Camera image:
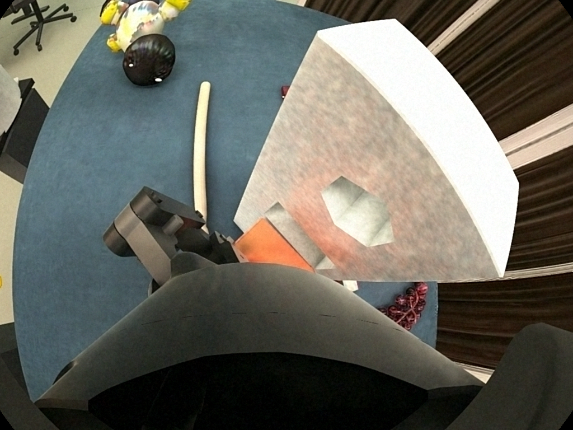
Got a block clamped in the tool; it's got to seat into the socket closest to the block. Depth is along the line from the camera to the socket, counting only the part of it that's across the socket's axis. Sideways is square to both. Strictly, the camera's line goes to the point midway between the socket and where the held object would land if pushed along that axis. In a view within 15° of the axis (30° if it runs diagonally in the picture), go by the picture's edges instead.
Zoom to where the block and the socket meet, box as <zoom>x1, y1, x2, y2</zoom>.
<zoom>240, 150, 380, 290</zoom>
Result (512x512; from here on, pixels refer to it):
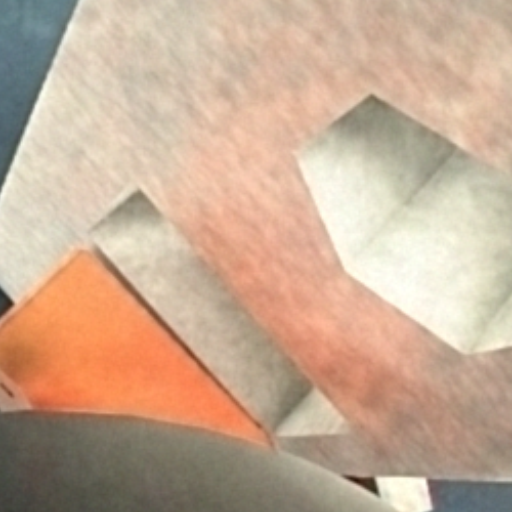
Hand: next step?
Swing the block's rear end 14 degrees nearer to the camera, pivoting on its leading end. Turn it 3 degrees anticlockwise, as seen from its rear end. Move the block 5 mm nearer to the camera. Then push it straight in.
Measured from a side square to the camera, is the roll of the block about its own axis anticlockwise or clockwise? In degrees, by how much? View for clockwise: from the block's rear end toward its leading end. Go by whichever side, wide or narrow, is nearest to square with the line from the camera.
11 degrees clockwise
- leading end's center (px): [182, 349]
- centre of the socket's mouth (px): [209, 324]
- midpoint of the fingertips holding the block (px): [45, 474]
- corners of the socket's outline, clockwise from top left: [132, 179], [357, 433], [269, 436], [86, 232]
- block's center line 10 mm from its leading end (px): [146, 384]
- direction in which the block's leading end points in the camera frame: [0.72, -0.69, 0.12]
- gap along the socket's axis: 6 mm
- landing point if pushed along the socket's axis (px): [203, 329]
